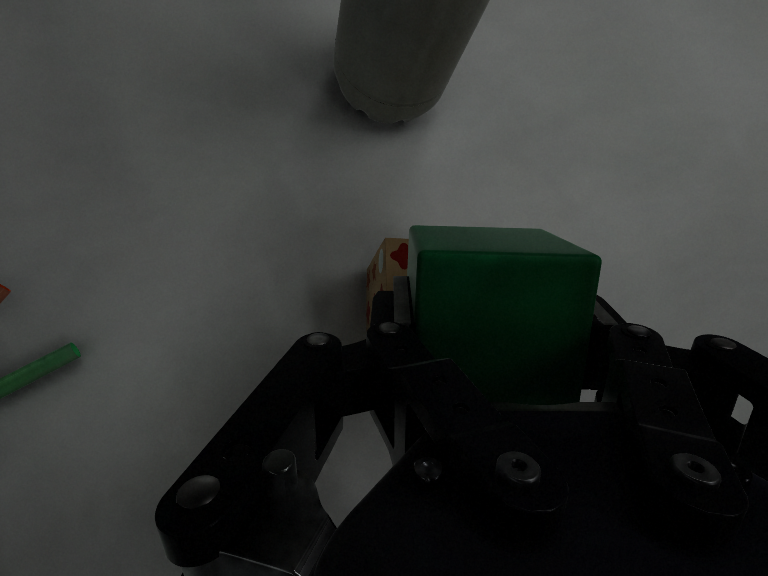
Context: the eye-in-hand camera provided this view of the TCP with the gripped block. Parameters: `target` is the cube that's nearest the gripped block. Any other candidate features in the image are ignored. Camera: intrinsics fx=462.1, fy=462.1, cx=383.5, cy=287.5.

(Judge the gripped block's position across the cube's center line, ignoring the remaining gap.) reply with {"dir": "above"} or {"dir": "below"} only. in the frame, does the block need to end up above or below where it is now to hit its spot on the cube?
{"dir": "above"}
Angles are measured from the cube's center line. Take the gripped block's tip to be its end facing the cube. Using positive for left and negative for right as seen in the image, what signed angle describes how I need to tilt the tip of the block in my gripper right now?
10°
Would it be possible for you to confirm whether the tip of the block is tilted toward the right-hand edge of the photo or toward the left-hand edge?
It is tilted toward the right-hand edge.
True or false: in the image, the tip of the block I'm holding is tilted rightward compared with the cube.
True
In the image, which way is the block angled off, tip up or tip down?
Tip up
